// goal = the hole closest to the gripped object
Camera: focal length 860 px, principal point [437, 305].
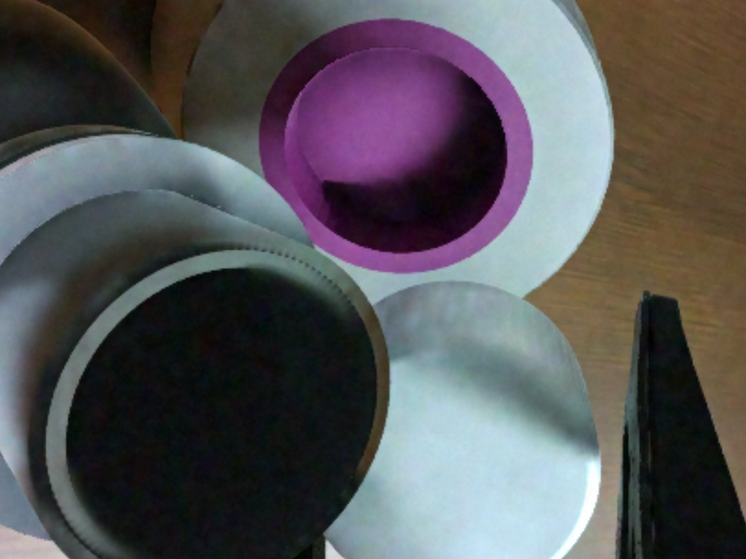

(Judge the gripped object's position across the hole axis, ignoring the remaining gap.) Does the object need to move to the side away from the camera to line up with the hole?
No

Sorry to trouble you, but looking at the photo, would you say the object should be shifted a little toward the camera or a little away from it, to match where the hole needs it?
toward

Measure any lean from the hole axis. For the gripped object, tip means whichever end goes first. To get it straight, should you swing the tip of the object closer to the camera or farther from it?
closer

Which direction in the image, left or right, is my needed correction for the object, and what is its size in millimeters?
Left, 11.1 mm

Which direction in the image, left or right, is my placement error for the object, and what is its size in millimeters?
Right, 11.1 mm
